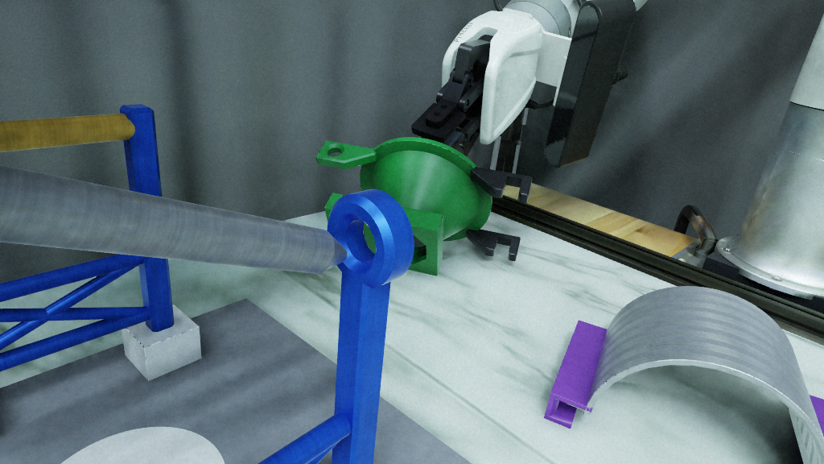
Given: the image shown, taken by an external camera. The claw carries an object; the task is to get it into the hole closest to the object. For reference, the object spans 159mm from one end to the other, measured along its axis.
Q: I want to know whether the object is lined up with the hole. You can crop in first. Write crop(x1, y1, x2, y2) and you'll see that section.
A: crop(190, 160, 380, 350)
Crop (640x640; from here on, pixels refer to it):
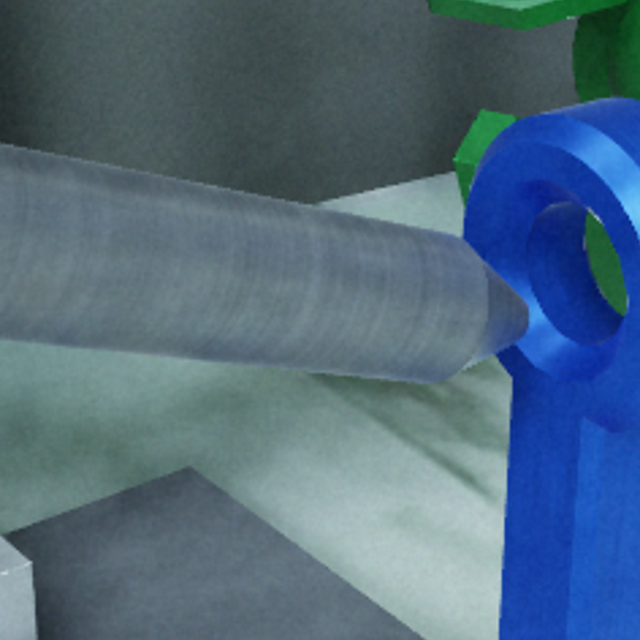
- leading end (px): (513, 319)
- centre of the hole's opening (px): (554, 281)
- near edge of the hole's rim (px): (615, 260)
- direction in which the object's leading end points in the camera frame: [0.57, 0.14, 0.81]
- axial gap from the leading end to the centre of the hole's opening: 4.1 mm

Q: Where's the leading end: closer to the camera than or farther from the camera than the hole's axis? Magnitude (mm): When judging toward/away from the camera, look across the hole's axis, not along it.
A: 1.7 mm farther

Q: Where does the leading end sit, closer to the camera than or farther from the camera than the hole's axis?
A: farther

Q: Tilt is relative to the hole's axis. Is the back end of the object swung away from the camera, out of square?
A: No

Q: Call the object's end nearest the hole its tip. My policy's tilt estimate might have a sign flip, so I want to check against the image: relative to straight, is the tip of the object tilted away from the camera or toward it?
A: The tip is tilted away from the camera.

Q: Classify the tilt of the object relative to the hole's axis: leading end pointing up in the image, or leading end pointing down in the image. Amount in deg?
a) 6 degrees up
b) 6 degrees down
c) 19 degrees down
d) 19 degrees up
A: c
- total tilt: 23 degrees
